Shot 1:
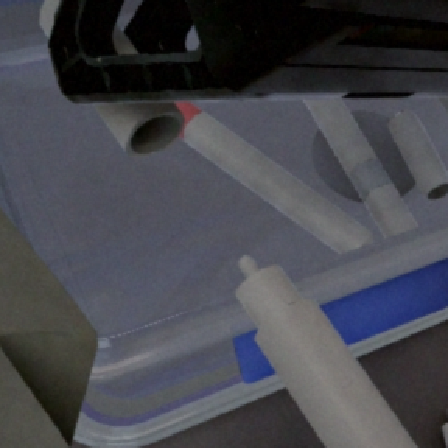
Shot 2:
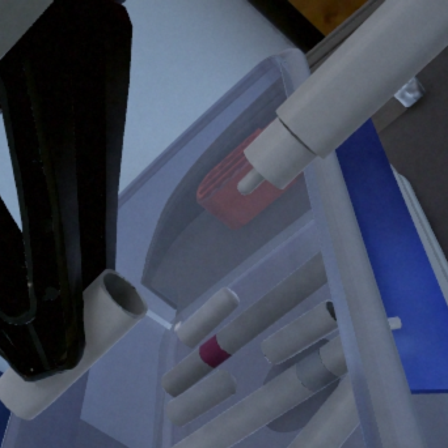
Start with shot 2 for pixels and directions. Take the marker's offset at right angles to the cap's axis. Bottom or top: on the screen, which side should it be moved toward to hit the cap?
top

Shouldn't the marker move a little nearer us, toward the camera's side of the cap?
Yes

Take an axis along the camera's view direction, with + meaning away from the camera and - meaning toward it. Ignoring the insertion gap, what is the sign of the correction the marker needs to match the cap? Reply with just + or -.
-

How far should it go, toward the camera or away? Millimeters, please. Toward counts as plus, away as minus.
+2 mm
